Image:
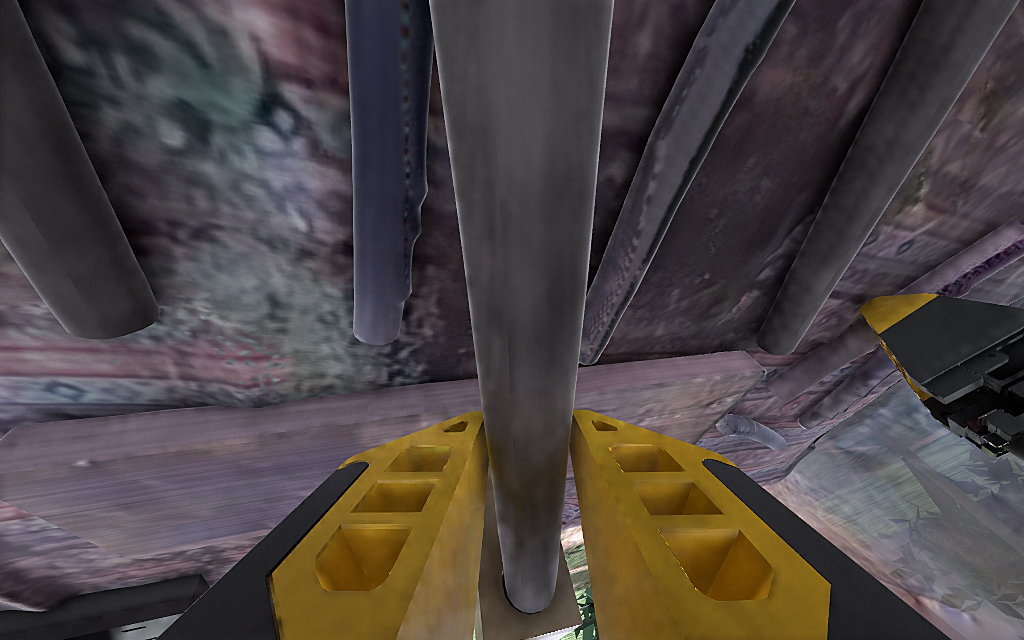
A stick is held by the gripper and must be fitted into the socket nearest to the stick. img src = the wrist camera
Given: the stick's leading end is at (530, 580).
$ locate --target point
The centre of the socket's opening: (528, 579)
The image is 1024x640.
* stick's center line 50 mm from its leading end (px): (529, 527)
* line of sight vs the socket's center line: 15°
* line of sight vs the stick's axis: 17°
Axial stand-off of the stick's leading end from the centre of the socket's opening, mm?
Unclear from nearly end-on: about 0 to 13 mm. A side view would help.
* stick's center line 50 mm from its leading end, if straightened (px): (551, 544)
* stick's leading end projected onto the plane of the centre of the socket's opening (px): (528, 583)
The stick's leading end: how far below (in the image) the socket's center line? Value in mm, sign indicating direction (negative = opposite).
+2
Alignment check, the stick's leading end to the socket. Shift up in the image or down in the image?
up
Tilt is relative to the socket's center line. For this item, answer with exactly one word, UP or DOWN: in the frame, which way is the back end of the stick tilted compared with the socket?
UP
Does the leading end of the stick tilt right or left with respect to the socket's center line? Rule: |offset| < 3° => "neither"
right
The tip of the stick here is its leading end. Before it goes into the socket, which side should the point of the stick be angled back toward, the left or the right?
It should be angled back toward the left.
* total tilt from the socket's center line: 11°
